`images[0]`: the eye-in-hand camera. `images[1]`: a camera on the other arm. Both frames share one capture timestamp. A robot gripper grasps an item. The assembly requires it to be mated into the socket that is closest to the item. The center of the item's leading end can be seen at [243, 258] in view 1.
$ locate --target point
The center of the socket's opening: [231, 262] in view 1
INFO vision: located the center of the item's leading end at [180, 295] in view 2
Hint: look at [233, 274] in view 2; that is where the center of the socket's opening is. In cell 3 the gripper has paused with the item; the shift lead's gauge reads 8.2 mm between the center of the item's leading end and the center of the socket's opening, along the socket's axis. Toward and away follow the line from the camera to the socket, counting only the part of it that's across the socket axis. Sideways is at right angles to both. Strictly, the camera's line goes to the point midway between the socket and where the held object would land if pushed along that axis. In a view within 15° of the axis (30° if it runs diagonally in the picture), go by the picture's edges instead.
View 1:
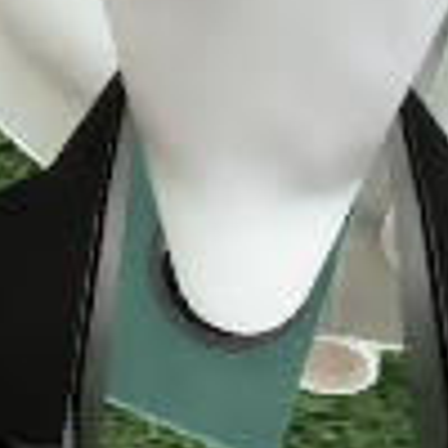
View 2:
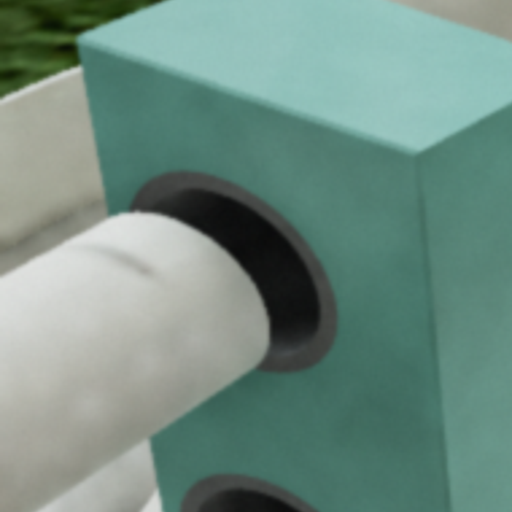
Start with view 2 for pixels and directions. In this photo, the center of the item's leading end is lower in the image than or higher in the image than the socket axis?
higher

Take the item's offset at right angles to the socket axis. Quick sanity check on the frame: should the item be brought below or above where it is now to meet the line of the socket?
Below

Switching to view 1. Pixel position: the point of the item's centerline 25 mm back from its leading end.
[245, 240]

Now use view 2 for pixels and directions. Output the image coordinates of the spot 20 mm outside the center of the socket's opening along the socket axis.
[131, 330]

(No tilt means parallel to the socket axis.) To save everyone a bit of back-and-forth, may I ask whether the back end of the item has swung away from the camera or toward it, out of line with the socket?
Toward

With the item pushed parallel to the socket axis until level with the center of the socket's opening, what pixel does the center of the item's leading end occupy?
[221, 273]

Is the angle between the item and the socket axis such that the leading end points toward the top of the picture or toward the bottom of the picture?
up

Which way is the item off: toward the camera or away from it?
Away from the camera, 2 mm.

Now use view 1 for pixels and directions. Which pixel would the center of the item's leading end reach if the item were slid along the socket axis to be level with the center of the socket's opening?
[241, 263]

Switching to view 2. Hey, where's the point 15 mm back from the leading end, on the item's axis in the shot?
[107, 340]

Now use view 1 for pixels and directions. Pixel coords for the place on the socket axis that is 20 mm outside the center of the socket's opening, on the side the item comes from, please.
[237, 250]

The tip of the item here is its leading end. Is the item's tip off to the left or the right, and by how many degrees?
The right, 3.1°
